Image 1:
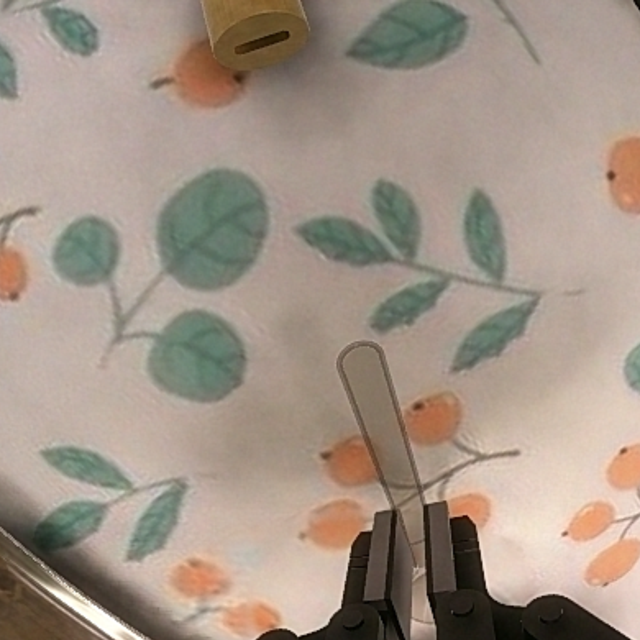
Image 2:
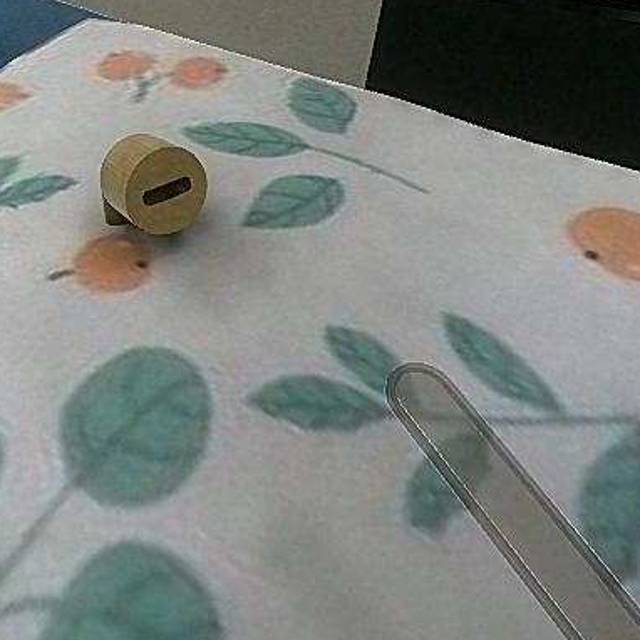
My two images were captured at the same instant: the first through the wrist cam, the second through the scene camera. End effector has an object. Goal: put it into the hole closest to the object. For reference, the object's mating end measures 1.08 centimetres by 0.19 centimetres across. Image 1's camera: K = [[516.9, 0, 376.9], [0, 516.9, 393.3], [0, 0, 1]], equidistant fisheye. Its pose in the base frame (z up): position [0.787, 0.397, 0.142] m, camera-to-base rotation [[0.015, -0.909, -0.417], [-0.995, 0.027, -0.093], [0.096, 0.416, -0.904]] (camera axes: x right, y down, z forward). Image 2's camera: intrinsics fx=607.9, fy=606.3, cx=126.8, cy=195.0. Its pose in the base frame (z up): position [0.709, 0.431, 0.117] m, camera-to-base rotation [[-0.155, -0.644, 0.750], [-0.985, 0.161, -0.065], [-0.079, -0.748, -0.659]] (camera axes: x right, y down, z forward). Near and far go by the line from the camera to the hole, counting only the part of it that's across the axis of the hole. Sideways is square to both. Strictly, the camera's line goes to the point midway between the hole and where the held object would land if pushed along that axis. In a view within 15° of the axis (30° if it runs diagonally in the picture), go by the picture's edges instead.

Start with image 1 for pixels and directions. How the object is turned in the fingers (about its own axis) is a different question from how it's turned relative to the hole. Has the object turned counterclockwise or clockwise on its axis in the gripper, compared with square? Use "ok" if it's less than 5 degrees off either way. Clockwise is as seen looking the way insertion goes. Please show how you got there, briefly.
Across its leading end, its midline runs from [337, 348] to [371, 336]
Square in the fingers, that would run from [336, 346] to [372, 338]
So it's rolled about 15° clockwise
Final answer: Clockwise
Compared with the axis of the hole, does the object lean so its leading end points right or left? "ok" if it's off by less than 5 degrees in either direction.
ok
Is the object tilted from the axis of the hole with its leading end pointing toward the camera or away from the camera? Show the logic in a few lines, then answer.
If it were straight, the object would be seen about 88° from end-on
It's seen about 121° from end-on
Its tail end leans 121 - 88 = 33° away from the camera, so its leading end points toward the camera
Final answer: Toward
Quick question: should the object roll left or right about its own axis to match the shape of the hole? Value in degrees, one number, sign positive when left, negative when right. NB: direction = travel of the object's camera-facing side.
+7
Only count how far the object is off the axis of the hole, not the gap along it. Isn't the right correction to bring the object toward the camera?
Yes
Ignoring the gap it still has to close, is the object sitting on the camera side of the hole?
No
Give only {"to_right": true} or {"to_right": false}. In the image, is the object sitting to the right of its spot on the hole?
{"to_right": true}
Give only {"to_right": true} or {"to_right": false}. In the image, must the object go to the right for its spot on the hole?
{"to_right": false}
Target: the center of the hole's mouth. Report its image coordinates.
[261, 42]
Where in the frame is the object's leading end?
[354, 342]
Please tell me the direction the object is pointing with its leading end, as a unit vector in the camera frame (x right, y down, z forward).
[-0.24, -0.75, -0.61]
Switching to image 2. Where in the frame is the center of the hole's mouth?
[167, 191]
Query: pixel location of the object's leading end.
[398, 366]
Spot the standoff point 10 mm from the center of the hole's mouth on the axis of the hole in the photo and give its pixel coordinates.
[186, 203]
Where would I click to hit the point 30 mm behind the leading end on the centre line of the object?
[574, 591]
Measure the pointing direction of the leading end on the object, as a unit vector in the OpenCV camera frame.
[-0.44, -0.72, 0.54]
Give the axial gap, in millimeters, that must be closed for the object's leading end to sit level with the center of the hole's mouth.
72.2 mm
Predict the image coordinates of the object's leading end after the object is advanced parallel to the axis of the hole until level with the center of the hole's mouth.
[174, 215]
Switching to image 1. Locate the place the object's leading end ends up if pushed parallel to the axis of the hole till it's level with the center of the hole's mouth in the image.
[269, 56]
